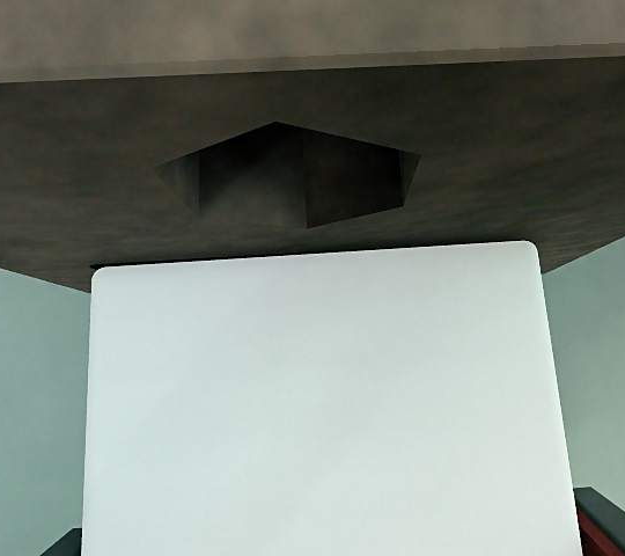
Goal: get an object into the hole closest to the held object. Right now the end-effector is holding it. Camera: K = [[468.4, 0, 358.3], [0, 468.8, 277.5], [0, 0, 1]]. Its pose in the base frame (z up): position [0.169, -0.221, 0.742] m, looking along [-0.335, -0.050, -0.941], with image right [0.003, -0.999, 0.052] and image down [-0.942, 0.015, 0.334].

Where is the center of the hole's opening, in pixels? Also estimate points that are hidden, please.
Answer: (318, 269)

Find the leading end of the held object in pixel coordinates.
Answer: (321, 268)

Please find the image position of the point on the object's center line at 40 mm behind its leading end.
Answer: (336, 519)

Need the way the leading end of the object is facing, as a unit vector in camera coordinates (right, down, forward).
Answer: [-0.07, -0.98, 0.19]

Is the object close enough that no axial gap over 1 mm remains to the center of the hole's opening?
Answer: Yes

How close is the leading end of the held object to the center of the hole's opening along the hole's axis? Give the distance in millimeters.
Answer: 0.5 mm

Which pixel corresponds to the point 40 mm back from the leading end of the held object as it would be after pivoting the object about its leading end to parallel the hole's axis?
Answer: (334, 518)

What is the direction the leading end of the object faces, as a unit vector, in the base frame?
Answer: [0.86, 0.05, -0.51]

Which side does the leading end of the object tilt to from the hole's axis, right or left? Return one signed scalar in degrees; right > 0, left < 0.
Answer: 0

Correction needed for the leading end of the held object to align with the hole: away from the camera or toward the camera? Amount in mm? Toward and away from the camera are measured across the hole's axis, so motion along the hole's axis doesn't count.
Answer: Away, 3.0 mm

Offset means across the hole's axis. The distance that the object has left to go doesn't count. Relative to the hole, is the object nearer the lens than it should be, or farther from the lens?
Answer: Nearer

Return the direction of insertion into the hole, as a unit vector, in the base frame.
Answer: [0.86, 0.04, -0.50]

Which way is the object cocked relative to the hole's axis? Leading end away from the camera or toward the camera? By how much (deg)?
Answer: 0 degrees

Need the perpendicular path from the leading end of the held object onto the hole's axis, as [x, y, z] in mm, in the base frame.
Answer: [-1.5, 0.6, -2.6]
